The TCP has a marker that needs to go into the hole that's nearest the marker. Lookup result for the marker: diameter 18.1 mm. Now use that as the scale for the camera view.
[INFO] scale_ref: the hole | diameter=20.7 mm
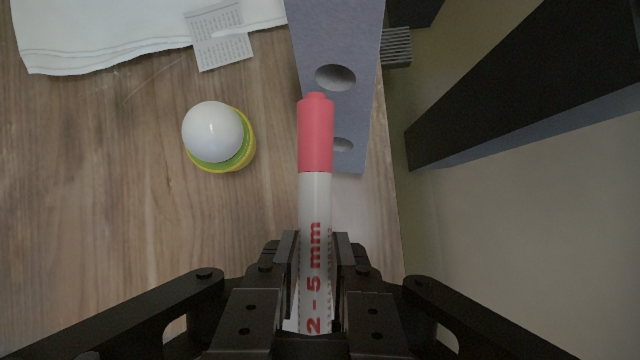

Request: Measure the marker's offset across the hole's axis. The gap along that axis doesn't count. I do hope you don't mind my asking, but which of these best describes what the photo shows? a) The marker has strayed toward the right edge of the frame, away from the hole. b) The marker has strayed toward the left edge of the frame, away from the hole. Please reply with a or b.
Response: b
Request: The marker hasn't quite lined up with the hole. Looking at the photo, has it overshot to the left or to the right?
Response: It has overshot to the left.
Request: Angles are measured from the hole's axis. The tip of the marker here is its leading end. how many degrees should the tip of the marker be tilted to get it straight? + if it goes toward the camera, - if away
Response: -14.7°
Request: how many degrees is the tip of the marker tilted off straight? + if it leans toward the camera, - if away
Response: +14.7°
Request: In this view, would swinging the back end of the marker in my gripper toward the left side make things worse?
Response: No
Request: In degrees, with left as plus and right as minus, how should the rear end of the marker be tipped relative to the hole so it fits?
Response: +9.0°
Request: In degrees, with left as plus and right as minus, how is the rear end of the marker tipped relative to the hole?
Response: -9.0°
